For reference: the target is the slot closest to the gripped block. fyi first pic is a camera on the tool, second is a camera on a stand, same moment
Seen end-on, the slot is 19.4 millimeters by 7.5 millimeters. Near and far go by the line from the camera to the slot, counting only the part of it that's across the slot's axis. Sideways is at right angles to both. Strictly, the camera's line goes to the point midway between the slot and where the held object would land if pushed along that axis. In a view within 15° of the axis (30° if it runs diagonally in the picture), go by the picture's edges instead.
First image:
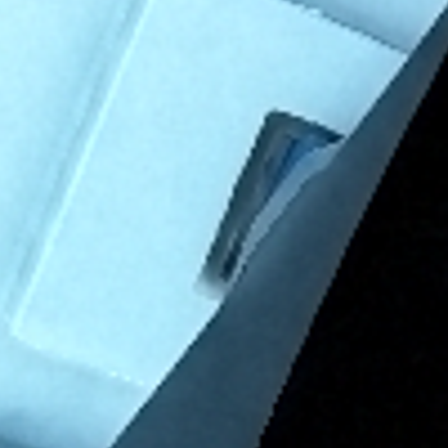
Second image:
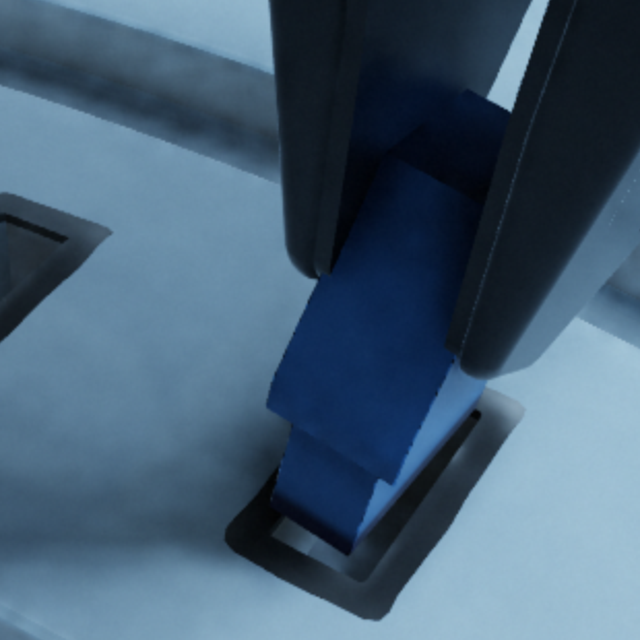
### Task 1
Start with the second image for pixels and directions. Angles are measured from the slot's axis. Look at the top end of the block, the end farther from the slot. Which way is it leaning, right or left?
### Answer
Right
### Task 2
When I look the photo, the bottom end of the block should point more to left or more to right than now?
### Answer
right
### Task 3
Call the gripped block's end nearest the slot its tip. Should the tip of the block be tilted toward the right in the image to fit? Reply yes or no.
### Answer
yes
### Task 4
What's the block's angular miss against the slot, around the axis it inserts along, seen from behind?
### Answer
3 degrees clockwise
